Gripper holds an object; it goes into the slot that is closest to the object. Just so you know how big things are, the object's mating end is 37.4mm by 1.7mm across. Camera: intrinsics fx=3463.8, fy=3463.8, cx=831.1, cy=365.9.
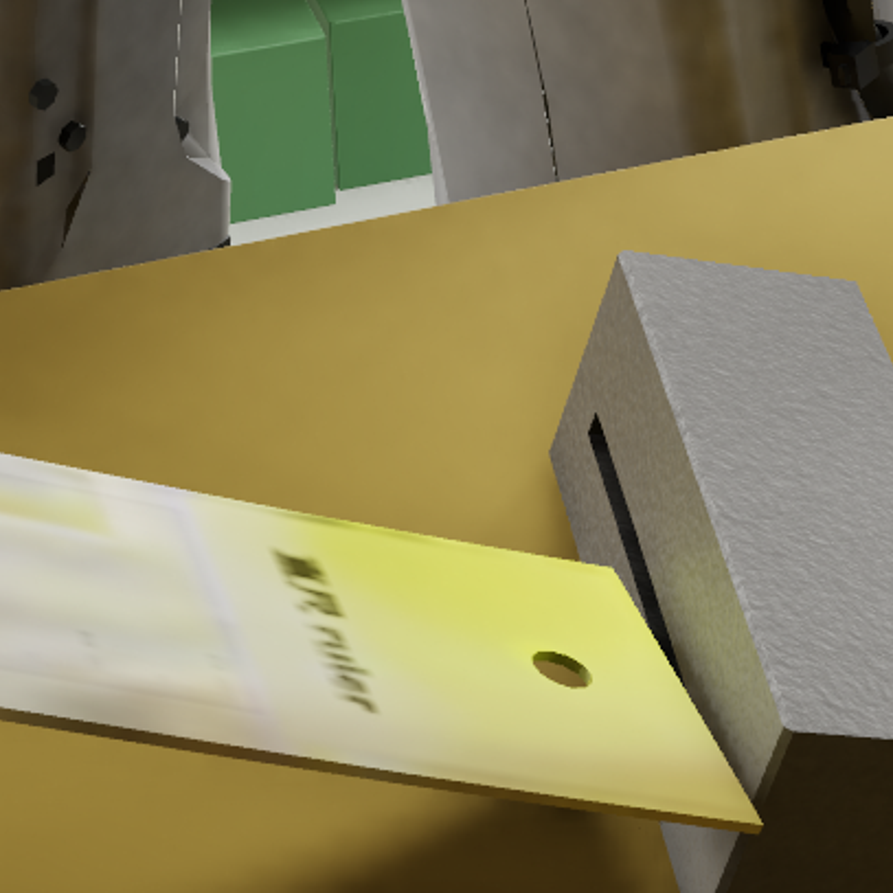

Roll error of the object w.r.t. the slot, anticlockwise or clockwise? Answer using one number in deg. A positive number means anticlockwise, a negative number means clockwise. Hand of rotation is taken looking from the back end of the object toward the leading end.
9

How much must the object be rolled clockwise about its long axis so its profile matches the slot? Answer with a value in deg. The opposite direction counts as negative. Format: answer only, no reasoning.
9

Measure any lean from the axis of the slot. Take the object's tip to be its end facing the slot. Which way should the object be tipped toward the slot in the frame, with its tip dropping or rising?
rising

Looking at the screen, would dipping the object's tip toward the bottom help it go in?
No

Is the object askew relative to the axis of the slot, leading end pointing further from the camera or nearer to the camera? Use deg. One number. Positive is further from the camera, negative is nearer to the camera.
8

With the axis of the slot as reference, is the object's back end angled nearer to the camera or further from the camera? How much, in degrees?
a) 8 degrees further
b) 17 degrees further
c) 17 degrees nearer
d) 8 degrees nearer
d

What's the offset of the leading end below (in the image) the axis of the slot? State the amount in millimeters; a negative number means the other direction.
11.1

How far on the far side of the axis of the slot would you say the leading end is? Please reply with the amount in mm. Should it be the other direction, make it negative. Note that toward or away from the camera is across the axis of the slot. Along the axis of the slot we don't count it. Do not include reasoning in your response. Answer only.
-19.7

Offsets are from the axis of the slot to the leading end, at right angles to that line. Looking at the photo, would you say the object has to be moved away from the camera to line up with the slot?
Yes
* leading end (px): (681, 694)
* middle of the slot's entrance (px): (635, 556)
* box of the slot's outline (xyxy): [587, 409, 687, 717]
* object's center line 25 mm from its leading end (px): (403, 641)
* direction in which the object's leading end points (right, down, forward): [0.84, 0.21, 0.50]
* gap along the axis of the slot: 2.0 mm
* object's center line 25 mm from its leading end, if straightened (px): (383, 669)
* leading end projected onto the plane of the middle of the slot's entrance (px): (704, 696)
